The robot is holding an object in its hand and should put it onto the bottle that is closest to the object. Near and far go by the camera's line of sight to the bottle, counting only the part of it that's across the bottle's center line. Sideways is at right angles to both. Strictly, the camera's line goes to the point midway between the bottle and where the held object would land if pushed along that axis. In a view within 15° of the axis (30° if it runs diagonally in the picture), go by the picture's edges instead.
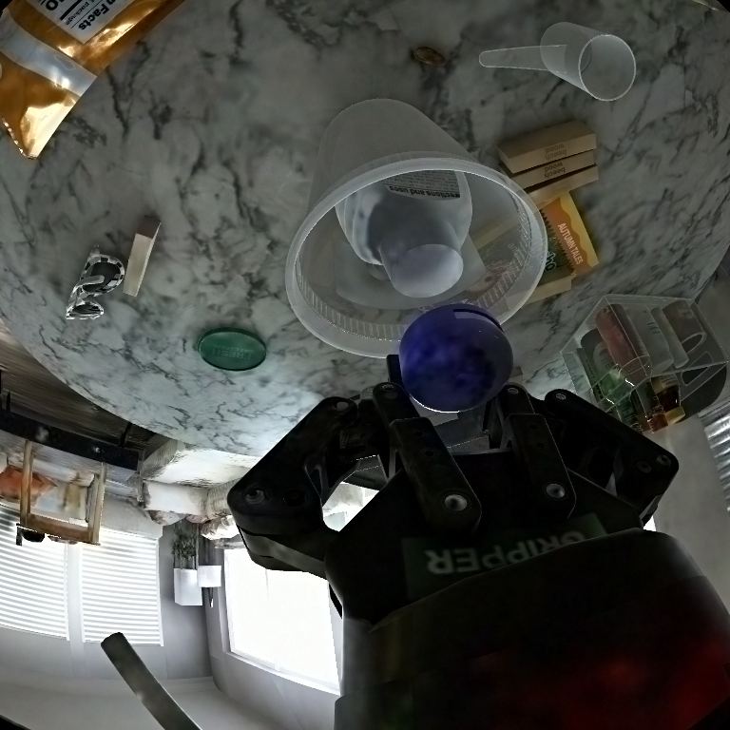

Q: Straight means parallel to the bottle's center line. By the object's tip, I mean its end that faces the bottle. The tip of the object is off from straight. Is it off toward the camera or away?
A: away
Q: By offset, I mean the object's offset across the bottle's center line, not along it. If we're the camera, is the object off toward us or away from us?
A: away from us
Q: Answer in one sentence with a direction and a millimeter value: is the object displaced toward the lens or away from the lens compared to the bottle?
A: It is displaced 9.0 mm away from the lens.
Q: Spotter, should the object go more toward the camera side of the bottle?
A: Yes
